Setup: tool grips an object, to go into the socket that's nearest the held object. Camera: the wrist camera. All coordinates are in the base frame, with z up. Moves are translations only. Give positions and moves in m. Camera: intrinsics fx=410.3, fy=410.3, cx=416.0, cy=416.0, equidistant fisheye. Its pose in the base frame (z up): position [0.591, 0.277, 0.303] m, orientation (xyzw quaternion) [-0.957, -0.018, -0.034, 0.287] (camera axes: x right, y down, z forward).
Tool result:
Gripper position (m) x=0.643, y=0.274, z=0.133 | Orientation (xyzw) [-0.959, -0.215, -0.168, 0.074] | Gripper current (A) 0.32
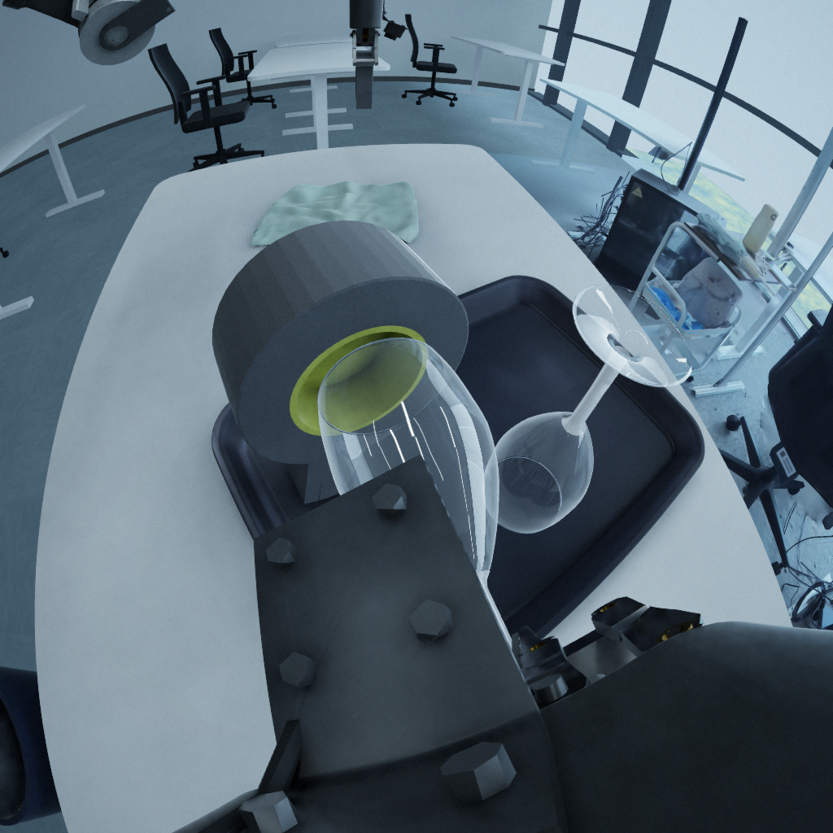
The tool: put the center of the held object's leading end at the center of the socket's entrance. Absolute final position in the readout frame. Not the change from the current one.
x=0.632, y=0.279, z=0.128
